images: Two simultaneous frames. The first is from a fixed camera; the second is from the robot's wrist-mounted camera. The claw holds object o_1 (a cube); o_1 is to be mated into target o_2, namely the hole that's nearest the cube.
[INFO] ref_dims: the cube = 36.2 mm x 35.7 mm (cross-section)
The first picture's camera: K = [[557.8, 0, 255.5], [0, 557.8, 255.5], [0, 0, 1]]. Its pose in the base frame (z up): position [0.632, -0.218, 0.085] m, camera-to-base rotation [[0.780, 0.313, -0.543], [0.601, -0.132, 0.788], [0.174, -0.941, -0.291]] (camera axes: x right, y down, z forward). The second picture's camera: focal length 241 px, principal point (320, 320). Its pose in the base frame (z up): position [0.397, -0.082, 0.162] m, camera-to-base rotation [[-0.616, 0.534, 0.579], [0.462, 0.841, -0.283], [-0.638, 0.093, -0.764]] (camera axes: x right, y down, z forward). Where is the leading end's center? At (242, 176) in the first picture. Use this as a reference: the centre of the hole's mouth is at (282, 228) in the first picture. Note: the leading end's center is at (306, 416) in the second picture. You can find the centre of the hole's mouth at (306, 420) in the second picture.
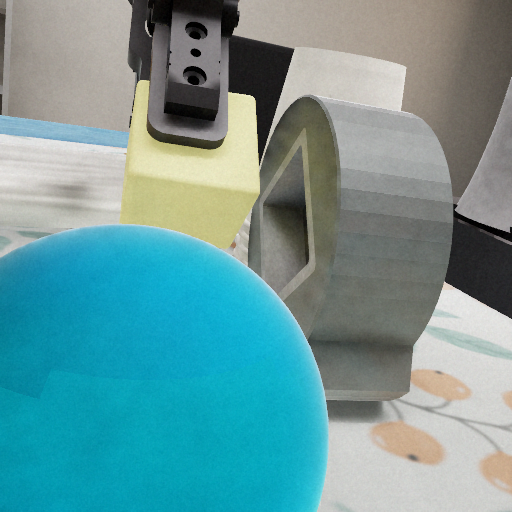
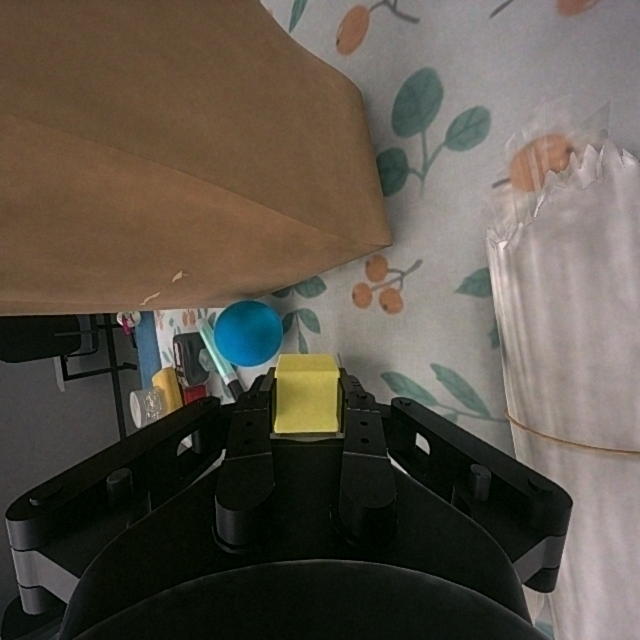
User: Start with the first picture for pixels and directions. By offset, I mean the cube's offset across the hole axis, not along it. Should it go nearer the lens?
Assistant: Yes
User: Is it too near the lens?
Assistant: No
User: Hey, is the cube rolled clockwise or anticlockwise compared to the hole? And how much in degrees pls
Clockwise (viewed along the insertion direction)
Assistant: 2° anticlockwise
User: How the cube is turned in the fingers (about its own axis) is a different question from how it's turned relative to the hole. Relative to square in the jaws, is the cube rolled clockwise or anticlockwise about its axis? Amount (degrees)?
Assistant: 2° anticlockwise
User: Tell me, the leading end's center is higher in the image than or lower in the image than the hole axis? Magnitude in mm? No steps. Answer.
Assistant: 15 mm higher
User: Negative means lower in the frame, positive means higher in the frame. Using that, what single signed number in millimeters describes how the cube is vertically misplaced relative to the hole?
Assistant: +15 mm
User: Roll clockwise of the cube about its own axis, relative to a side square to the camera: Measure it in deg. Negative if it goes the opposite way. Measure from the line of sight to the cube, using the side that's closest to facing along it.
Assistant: -35
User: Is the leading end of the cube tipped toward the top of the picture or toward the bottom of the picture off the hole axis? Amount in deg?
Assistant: 0°
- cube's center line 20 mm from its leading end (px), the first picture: (179, 167)
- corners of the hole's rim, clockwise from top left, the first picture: (301, 142), (309, 261), (266, 305), (262, 204)
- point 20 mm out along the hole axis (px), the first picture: (220, 221)
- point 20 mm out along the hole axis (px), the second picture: (307, 394)
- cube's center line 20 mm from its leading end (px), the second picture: (306, 386)
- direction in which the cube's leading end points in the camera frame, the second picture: [-0.02, 0.99, 0.14]
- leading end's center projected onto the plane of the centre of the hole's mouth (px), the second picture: (305, 435)
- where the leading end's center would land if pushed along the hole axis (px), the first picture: (281, 181)
